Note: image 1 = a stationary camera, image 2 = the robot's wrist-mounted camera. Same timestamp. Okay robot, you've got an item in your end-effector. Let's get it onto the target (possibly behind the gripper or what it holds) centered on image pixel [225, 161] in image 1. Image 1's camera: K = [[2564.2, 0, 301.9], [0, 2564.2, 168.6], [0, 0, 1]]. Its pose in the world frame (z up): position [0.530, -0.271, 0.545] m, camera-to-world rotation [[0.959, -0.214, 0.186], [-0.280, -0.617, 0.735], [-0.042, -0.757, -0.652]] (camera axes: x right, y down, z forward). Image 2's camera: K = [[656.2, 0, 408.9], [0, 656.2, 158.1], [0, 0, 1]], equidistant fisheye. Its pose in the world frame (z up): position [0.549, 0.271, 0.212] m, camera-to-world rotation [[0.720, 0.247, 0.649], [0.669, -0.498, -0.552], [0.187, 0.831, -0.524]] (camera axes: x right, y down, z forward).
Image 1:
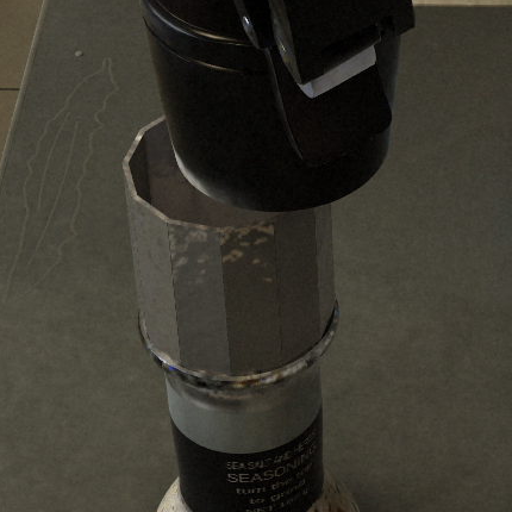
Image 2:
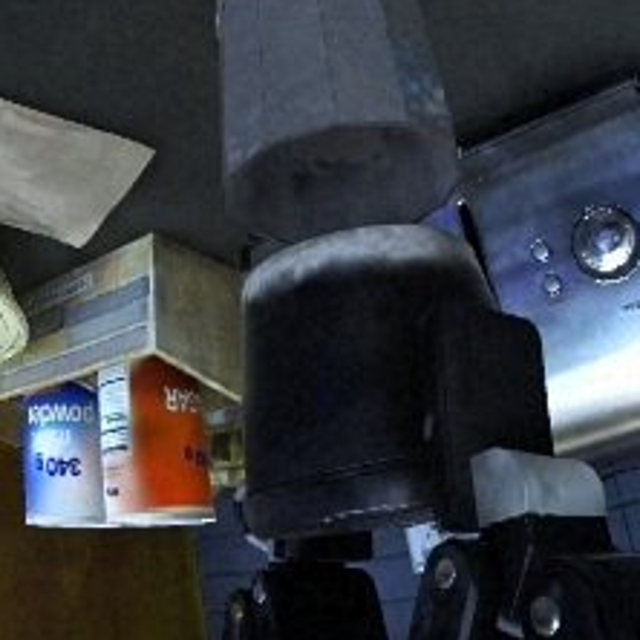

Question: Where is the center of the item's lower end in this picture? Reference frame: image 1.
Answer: (282, 145)

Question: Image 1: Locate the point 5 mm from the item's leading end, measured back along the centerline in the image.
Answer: (281, 128)

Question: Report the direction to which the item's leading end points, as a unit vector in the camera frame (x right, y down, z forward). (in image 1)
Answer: [0.04, 0.76, 0.64]

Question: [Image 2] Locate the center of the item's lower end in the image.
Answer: (359, 278)

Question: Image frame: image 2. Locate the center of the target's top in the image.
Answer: (345, 192)

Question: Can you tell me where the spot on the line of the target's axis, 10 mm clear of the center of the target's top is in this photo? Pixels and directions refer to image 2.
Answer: (352, 236)

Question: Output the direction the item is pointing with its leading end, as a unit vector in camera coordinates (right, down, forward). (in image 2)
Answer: [-0.20, -0.83, 0.53]

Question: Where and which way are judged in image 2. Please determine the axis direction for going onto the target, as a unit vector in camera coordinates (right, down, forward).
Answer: [-0.19, -0.83, 0.52]

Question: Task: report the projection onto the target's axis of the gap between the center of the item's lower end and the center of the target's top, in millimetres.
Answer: 12.0 mm

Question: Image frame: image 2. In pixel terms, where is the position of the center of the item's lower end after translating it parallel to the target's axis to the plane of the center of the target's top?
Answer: (351, 229)

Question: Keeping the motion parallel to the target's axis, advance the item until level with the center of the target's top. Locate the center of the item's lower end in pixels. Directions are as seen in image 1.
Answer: (284, 183)

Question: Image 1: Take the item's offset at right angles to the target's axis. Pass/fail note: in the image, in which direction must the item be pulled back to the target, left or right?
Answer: Left

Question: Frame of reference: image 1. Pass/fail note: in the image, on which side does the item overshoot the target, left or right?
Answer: Right

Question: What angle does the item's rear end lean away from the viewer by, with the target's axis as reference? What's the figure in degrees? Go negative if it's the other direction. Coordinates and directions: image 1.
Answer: 1

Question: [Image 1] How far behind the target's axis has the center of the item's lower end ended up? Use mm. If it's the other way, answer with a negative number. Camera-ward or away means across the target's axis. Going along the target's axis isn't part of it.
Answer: -9.6

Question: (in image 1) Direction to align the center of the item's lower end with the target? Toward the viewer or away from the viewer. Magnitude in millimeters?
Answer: away, 9.6 mm
